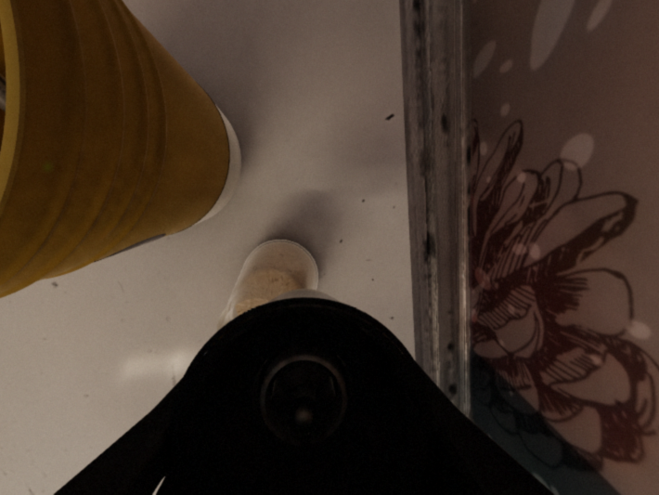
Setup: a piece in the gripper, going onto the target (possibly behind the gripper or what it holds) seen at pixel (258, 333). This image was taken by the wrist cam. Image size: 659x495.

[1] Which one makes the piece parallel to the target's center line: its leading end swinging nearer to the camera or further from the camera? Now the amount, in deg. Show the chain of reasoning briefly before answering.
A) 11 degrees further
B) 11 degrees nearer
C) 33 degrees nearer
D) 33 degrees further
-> Leading end at (303, 340)
50 mm back along its center line: (303, 421)
If it were straight, that would be at (296, 458)
The difference has a component of 34.1 px nearer to the camera
At about 3.52 px/mm, that's 34.1 / 3.52 = 9.7 mm
Its rear end leans asin(9.7 / 50) = 11° that way, so its leading end points further from the camera
Final answer: B

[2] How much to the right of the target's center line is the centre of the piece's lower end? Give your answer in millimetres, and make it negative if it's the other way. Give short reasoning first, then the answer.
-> Leading end at (303, 340), target at (258, 333)
Gap along the axis ≈ 5.2 mm
Pushed straight on, it lands at (303, 333)
Its miss has a component of 44.6 px to the right
Scale that way ≈ 2.08 px/mm
Offset = 44.6 / 2.08 = 21.4 mm
Final answer: 21.4

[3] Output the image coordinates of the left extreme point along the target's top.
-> (217, 324)

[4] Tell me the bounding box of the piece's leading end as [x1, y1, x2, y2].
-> [252, 288, 354, 393]

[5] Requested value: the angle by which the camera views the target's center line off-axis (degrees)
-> 33

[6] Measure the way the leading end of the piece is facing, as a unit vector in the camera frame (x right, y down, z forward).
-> [-0.03, 0.06, 1.00]

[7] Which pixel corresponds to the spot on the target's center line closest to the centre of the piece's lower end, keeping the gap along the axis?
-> (255, 339)
